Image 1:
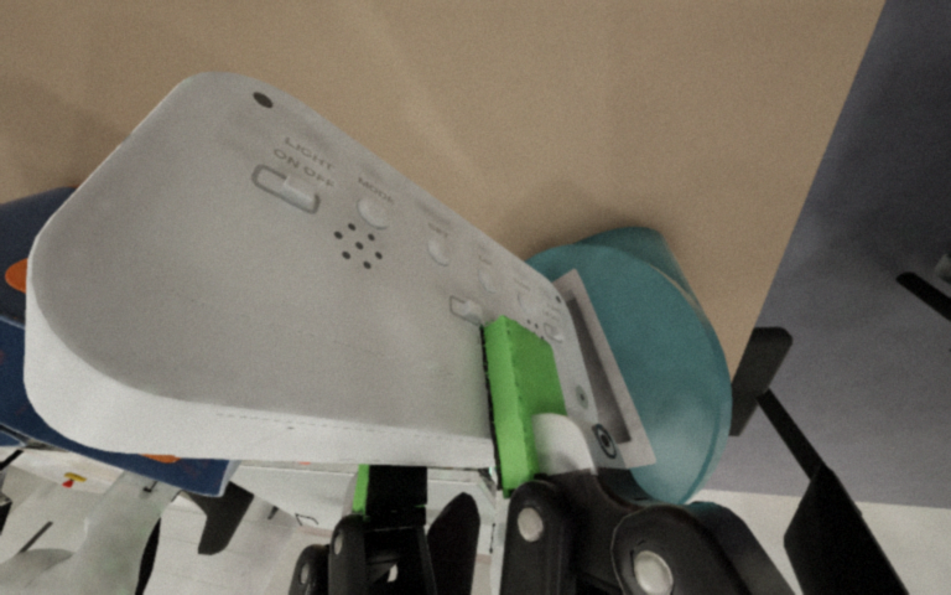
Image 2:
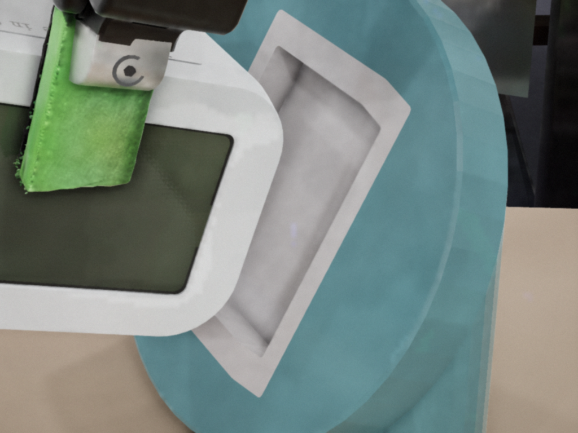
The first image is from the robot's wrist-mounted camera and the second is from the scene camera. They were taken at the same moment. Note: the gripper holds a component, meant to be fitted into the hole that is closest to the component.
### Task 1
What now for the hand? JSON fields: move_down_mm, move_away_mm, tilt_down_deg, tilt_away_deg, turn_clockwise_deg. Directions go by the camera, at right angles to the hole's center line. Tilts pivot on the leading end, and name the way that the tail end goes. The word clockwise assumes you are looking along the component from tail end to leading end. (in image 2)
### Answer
{"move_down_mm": 1.9, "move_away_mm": -1.0, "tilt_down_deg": -7, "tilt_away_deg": -10, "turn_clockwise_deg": -1}

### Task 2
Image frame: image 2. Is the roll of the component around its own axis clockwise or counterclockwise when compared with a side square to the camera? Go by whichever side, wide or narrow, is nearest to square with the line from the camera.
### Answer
clockwise
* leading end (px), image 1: [539, 376]
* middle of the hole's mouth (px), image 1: [553, 375]
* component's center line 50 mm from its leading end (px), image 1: [458, 347]
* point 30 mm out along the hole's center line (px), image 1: [511, 374]
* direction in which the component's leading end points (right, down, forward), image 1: [0.69, 0.36, 0.63]
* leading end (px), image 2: [227, 180]
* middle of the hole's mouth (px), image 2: [268, 198]
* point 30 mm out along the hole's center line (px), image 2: [176, 175]
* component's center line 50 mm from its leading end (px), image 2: [38, 158]
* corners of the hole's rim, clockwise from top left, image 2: [277, 42], [384, 121], [259, 364], [169, 265]
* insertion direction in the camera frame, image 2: [0.74, 0.18, 0.65]
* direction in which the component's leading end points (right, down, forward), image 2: [0.85, 0.09, 0.51]
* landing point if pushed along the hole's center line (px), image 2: [267, 191]
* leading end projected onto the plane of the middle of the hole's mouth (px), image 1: [557, 376]

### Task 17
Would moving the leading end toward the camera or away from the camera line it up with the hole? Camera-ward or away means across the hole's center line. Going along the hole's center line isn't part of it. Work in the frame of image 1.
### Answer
away

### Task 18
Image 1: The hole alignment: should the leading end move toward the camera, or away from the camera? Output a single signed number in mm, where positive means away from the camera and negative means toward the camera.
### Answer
2.0

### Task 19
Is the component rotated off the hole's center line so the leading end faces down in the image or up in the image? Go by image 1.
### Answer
down
